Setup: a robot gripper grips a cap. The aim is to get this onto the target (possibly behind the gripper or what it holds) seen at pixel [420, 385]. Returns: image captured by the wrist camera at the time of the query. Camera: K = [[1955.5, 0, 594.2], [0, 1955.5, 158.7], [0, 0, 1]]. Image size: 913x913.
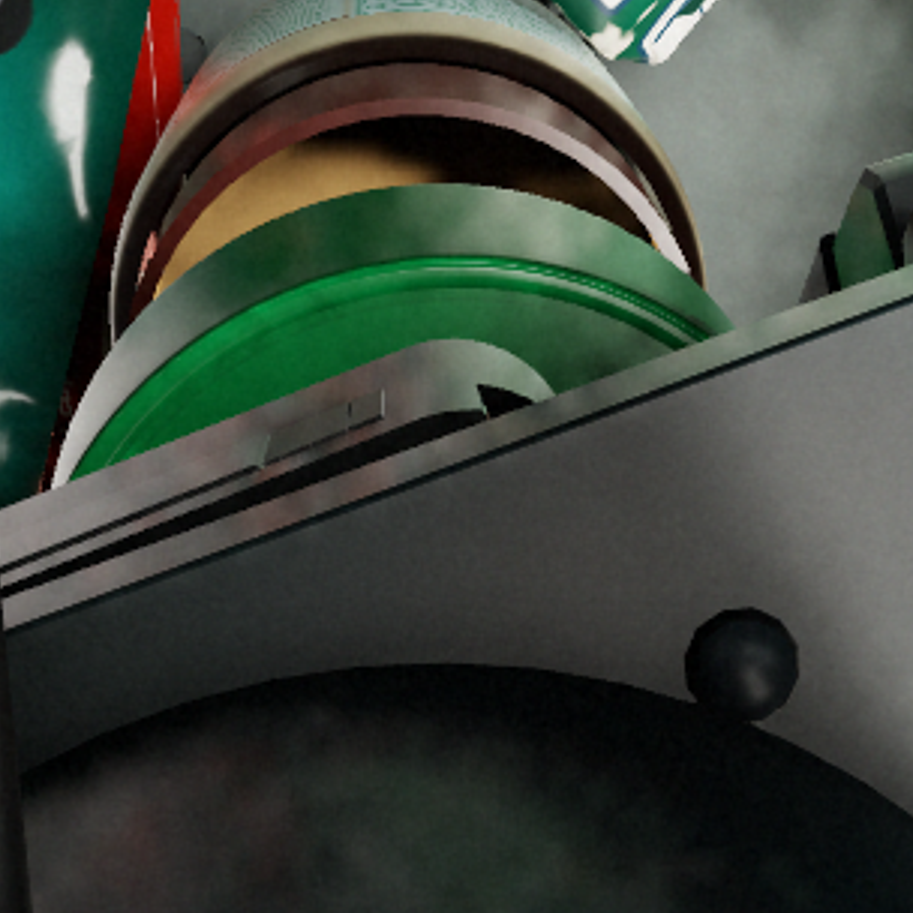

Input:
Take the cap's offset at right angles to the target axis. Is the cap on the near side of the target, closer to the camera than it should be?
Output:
No

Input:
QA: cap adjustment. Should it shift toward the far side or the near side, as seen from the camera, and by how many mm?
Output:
Near side, 6.8 mm

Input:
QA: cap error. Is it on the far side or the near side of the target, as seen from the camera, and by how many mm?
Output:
Far side, 6.8 mm

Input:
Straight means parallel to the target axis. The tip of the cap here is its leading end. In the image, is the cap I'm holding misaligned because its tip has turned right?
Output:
No

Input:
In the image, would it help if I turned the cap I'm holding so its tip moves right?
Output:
Yes
